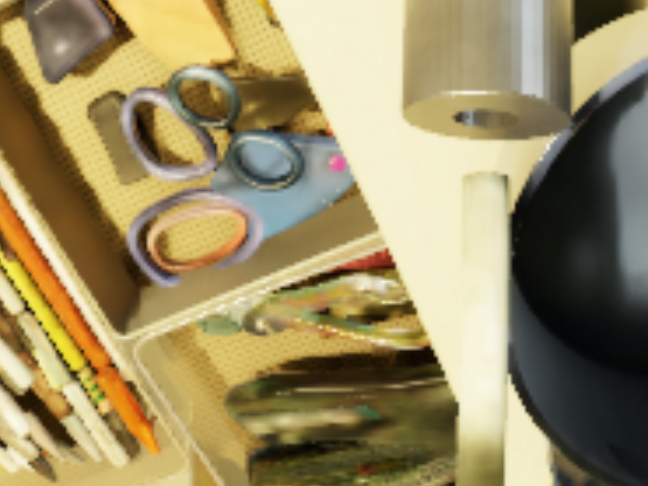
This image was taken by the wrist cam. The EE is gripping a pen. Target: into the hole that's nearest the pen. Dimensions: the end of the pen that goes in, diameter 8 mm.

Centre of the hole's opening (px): (486, 119)
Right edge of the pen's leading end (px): (509, 176)
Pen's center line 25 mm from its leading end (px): (484, 323)
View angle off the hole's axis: 74 degrees

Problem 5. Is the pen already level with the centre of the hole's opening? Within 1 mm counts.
No
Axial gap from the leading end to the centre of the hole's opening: 7 mm
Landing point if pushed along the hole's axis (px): (486, 133)

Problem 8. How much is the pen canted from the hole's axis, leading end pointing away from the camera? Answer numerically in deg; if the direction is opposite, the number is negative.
-2

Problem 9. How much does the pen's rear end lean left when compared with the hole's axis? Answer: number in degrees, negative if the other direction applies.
-1

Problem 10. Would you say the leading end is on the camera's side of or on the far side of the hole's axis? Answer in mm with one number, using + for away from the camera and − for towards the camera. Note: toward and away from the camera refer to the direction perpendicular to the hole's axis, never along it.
8

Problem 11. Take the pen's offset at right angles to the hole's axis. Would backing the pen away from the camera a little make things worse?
Yes
